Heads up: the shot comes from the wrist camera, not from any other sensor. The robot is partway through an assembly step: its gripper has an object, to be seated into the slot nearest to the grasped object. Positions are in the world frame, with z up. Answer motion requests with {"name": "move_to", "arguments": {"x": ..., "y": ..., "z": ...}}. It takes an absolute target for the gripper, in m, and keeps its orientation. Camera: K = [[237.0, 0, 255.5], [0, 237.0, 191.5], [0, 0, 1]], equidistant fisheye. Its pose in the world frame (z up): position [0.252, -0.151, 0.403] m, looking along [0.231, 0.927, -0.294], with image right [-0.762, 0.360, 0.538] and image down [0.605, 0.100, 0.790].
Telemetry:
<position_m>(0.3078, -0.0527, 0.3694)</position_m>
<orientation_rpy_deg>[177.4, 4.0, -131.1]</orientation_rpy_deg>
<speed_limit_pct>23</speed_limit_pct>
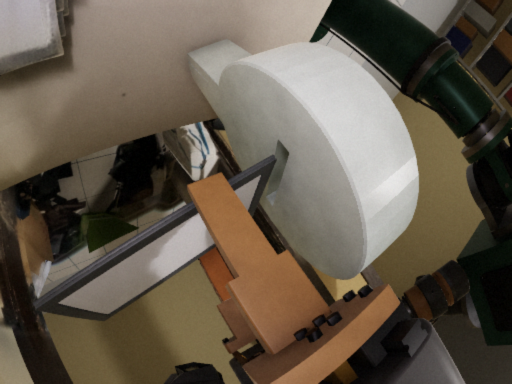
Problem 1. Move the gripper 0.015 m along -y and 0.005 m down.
{"name": "move_to", "arguments": {"x": 0.3078, "y": -0.0677, "z": 0.3644}}

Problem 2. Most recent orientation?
[177.4, 4.0, -131.1]
